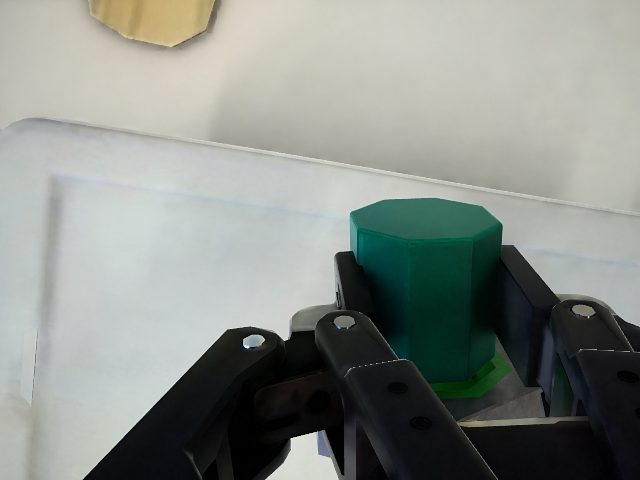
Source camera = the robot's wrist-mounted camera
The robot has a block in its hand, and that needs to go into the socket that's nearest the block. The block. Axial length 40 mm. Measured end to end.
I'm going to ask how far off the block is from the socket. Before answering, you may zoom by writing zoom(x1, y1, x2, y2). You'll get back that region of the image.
zoom(270, 110, 560, 400)
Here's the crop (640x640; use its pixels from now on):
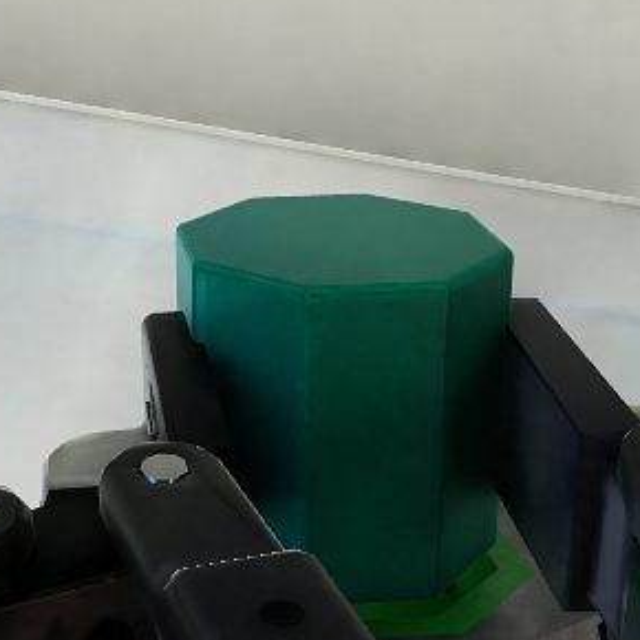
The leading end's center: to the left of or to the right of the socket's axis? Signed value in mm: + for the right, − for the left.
0
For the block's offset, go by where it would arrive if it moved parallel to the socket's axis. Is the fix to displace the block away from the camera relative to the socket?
Yes
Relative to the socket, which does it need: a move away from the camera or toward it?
away
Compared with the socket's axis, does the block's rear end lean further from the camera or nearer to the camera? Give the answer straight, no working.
nearer
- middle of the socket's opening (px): (331, 546)
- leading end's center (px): (332, 528)
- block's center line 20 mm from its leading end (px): (335, 386)
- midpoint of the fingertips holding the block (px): (333, 369)
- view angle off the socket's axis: 65°
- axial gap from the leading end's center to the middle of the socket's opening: 3 mm
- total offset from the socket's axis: 2 mm
